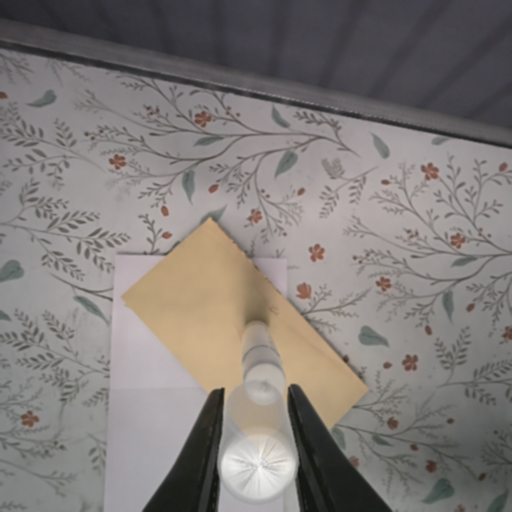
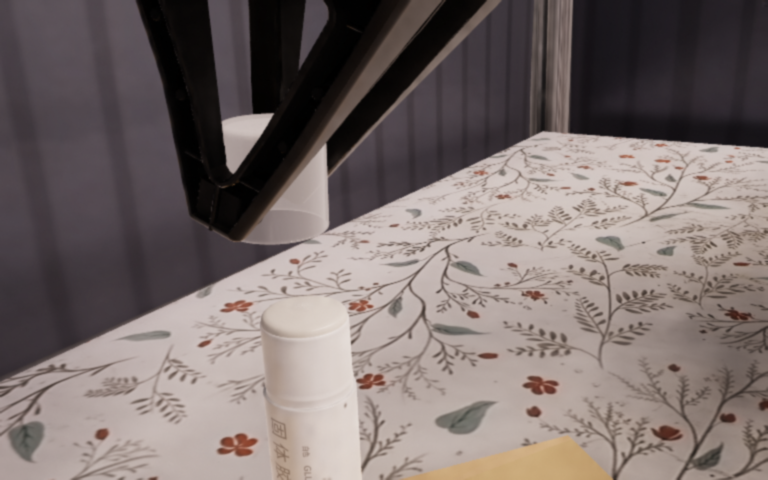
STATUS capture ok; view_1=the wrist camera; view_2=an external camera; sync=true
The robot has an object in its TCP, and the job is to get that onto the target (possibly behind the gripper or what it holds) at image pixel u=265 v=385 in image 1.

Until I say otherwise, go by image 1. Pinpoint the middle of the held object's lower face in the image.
(255, 410)
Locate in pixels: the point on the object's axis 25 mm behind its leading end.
(258, 465)
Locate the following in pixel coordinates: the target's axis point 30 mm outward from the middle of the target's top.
(272, 425)
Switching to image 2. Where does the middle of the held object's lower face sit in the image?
(275, 225)
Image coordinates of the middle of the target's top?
(303, 306)
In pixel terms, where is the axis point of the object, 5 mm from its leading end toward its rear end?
(275, 206)
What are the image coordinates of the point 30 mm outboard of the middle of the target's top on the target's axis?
(294, 195)
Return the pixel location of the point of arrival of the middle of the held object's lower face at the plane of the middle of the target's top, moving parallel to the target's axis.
(284, 314)
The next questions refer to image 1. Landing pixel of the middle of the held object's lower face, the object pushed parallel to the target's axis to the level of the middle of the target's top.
(253, 381)
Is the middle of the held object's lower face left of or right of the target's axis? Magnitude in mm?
Left, 6 mm
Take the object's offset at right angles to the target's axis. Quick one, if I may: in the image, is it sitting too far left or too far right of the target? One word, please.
left
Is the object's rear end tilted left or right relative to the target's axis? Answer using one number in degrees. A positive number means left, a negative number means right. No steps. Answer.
1
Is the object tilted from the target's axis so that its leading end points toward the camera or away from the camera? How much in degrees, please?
Toward, 3 degrees
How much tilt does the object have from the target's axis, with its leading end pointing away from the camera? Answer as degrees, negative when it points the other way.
-3
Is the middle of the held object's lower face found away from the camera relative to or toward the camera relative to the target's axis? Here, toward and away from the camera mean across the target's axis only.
Toward
